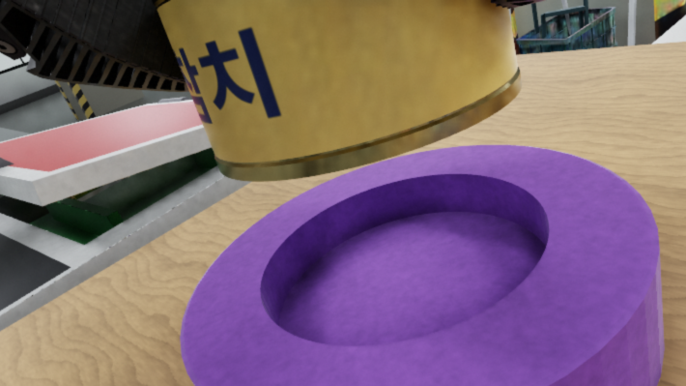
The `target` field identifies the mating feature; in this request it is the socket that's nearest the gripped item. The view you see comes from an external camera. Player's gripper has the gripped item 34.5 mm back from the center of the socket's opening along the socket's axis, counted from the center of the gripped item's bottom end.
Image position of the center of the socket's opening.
[396, 242]
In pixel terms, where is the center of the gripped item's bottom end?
[364, 117]
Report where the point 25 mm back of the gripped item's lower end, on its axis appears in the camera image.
[335, 13]
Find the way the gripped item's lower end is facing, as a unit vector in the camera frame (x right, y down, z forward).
[0.27, 0.89, 0.37]
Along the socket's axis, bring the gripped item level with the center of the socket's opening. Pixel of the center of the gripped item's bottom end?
[400, 234]
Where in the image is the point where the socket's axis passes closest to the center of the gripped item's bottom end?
[359, 123]
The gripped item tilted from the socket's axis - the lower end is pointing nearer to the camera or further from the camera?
nearer
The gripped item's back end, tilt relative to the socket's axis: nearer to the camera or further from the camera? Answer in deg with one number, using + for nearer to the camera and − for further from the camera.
-4
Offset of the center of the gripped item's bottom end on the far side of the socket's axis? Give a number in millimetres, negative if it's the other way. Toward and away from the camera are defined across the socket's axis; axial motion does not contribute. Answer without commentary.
3.4
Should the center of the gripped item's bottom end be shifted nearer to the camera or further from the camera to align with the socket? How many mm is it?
nearer, 3.4 mm
